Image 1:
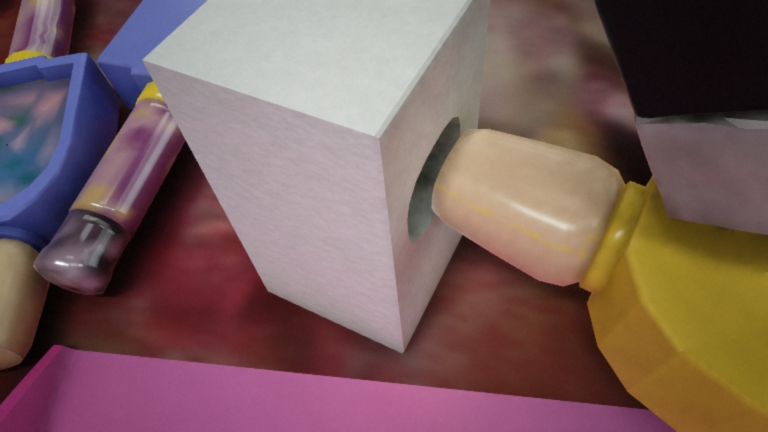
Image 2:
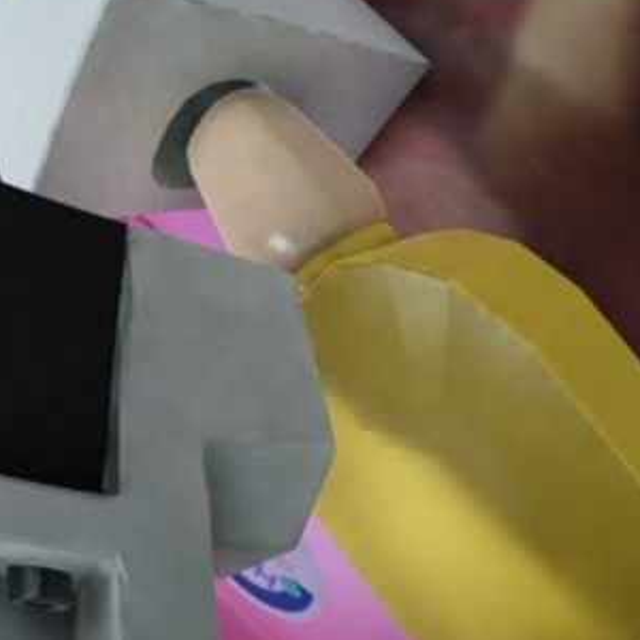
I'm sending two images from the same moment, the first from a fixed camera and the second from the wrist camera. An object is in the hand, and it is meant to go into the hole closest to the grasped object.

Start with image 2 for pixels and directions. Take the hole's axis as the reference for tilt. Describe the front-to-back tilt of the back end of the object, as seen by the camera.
Leaning away from the camera
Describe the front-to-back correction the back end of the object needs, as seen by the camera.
Leaning toward the camera
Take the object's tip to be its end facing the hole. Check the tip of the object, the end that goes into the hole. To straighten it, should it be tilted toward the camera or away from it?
Away from it
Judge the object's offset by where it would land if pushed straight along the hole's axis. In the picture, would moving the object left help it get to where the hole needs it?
Yes
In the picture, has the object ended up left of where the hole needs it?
No
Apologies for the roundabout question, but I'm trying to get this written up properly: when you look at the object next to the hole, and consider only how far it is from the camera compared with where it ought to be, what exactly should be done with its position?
Move it farther from the camera
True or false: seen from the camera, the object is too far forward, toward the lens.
True
